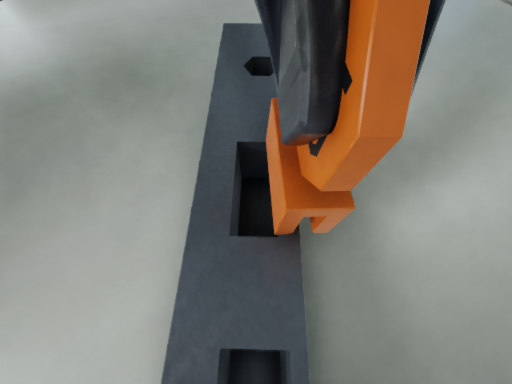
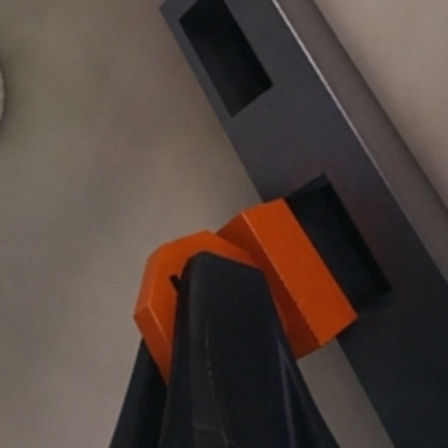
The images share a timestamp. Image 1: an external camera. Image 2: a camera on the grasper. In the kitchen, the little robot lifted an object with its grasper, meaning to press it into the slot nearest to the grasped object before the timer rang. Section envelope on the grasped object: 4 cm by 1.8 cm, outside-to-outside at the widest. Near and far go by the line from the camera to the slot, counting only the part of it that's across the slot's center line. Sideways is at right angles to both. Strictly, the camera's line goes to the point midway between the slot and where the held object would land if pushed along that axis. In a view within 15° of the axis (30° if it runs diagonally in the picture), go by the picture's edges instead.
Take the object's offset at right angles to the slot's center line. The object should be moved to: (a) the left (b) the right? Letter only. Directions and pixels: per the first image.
a

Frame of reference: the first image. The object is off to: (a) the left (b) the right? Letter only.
b

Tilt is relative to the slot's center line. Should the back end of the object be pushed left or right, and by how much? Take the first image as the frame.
Left, 3.5°

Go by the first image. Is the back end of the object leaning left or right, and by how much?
Right, 3.5°

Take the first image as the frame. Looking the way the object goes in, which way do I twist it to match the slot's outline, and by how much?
Clockwise, 4.4°

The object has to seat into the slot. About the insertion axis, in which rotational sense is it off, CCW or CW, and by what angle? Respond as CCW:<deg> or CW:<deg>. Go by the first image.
CCW:4.4

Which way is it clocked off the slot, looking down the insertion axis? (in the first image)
Counterclockwise

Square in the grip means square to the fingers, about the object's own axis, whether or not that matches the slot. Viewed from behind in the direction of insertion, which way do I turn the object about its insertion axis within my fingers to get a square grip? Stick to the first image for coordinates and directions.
Clockwise

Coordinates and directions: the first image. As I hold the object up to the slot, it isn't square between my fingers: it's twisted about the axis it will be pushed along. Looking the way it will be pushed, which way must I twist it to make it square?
Clockwise
